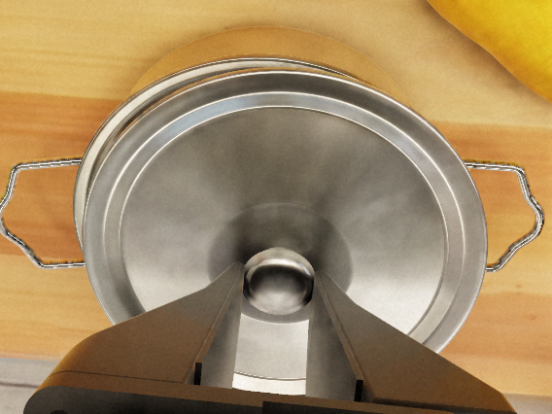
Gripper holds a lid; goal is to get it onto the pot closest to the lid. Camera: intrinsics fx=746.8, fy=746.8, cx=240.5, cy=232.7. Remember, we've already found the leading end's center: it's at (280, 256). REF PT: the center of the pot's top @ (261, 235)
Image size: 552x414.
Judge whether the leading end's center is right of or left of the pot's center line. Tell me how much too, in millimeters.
right, 5 mm

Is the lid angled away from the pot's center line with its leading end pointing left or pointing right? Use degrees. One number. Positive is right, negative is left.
1

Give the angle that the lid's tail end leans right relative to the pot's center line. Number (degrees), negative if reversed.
-1

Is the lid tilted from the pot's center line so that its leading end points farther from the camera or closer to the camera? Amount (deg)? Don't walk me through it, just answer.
farther, 6°

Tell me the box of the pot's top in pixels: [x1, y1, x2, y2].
[73, 56, 457, 366]

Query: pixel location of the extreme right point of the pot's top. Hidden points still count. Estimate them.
(454, 246)

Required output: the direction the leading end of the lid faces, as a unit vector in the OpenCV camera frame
[0.09, -0.53, 0.85]

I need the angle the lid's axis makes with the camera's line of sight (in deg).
34°

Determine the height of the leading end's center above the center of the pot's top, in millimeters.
9 mm

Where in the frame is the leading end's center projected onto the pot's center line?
(259, 255)

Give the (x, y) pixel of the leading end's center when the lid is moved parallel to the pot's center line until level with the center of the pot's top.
(281, 236)

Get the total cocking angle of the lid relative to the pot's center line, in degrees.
6°
